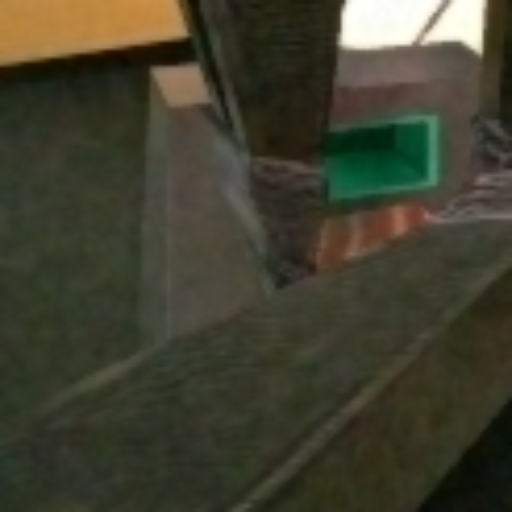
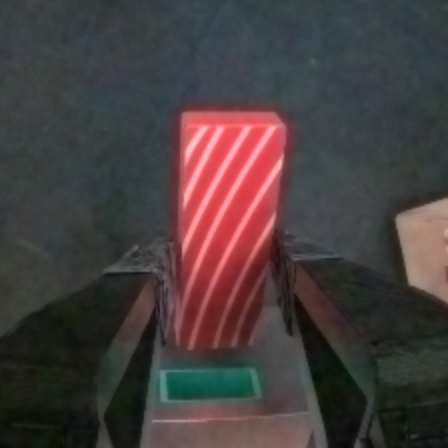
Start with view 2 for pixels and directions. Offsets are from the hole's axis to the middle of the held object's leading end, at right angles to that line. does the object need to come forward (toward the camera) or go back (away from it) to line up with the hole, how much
forward, 13.1 mm
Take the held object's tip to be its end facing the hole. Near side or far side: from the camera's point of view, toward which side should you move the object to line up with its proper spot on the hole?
Near side
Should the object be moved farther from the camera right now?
No
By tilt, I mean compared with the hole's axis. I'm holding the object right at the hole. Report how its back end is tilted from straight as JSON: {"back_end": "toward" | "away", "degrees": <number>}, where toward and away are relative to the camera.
{"back_end": "toward", "degrees": 2.9}
